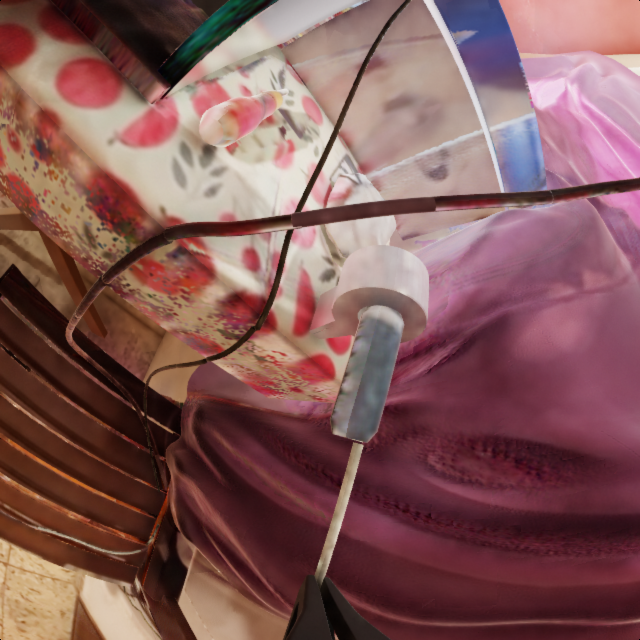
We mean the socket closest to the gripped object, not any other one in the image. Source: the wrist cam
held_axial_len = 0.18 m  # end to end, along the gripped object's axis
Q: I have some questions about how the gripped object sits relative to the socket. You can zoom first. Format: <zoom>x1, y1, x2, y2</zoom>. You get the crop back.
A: <zoom>240, 170, 510, 440</zoom>
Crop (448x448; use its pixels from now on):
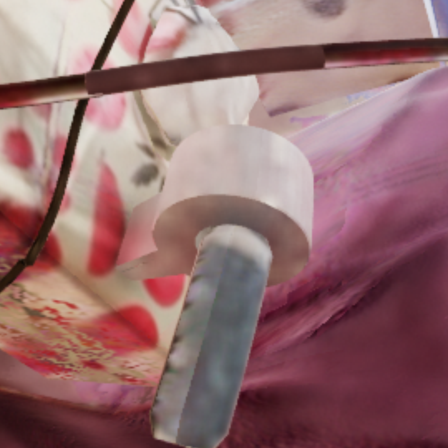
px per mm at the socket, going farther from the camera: 1.8

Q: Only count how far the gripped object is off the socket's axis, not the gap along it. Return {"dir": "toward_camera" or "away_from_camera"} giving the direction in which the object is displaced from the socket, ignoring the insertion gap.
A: {"dir": "toward_camera"}

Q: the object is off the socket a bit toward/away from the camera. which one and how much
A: toward, 10.5 mm
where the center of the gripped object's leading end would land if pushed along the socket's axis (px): [241, 229]

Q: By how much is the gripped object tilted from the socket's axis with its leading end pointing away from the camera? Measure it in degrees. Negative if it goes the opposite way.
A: -11

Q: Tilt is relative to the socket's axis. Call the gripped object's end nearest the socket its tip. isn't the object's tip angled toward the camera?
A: yes
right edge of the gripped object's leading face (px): [270, 243]
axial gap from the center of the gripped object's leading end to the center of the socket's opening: 2.9 mm
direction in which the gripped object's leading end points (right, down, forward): [0.28, -0.89, 0.36]
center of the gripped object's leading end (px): [240, 236]

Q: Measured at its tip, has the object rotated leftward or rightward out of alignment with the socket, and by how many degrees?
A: Rightward, 4°

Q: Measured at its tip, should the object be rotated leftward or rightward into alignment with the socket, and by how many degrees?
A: Leftward, 4°

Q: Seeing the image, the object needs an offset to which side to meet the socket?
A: The left

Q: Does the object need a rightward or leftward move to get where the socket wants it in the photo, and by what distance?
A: Leftward, 2.5 mm
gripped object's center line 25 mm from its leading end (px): [221, 314]
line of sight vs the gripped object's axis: 65°
